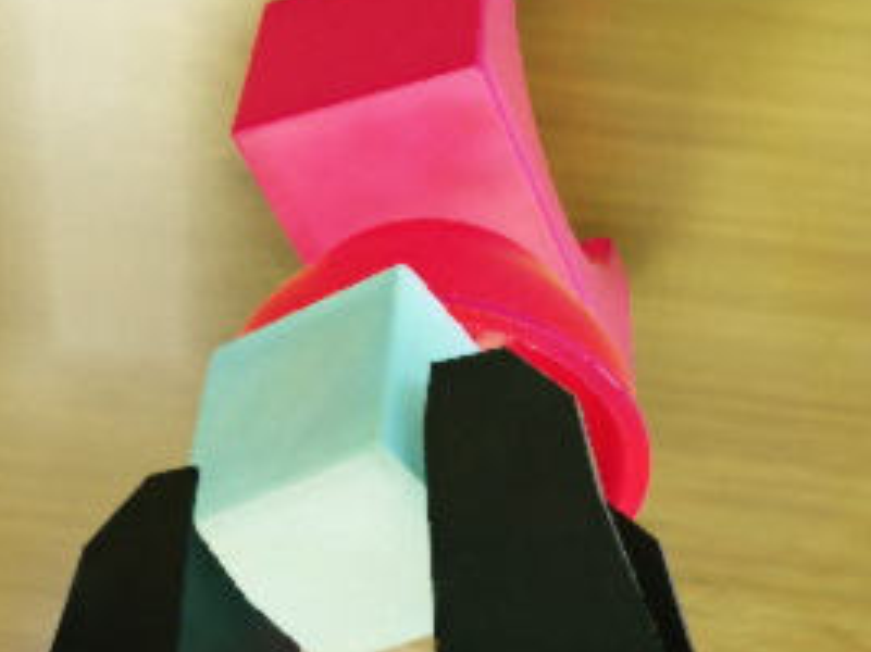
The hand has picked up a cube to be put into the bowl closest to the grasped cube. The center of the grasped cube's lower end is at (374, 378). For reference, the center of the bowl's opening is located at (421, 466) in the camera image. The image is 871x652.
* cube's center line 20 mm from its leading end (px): (357, 540)
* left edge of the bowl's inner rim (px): (220, 444)
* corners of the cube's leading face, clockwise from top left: (209, 345), (403, 255), (537, 410), (348, 484)
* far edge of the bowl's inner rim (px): (406, 588)
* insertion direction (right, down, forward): [0.10, -0.65, 0.76]
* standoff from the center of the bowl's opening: 1 mm
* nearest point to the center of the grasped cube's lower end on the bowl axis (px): (420, 472)
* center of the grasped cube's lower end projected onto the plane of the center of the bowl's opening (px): (375, 372)
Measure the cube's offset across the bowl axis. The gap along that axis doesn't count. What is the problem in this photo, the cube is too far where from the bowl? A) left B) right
A
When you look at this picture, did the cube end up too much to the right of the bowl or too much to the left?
left
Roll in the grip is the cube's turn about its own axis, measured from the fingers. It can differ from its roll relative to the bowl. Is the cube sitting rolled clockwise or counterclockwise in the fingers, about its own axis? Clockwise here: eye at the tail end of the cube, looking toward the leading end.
counterclockwise
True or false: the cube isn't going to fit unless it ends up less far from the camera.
False
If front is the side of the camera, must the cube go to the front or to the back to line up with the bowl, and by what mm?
To the back, 13 mm.
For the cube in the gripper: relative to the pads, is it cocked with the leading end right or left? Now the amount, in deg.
0°
